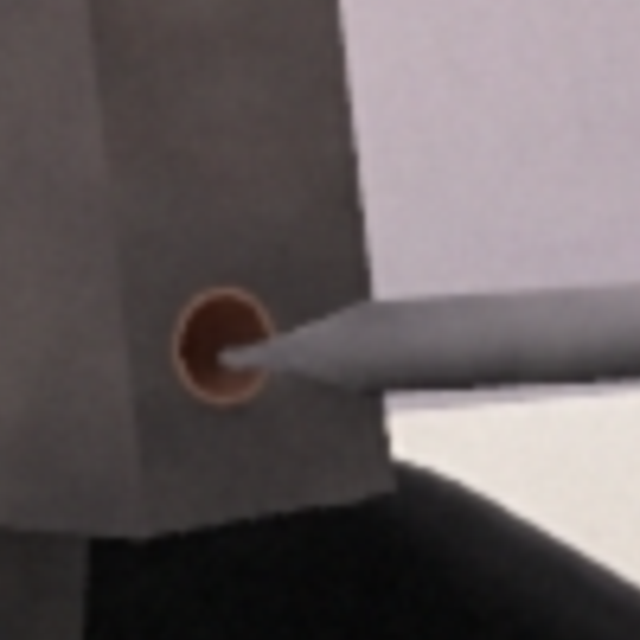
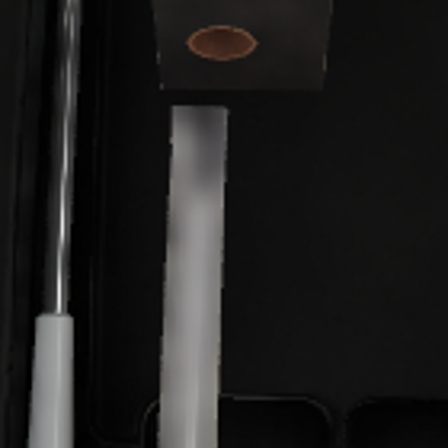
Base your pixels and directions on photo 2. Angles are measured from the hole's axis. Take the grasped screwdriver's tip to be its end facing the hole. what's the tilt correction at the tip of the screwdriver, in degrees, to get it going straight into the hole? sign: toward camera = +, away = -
+3°
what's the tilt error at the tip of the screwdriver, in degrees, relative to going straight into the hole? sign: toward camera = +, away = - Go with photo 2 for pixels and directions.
-3°
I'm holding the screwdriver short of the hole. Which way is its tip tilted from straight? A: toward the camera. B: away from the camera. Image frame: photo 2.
B
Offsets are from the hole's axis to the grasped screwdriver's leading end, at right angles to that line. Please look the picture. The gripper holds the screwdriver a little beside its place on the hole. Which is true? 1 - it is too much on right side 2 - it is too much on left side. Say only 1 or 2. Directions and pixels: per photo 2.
2
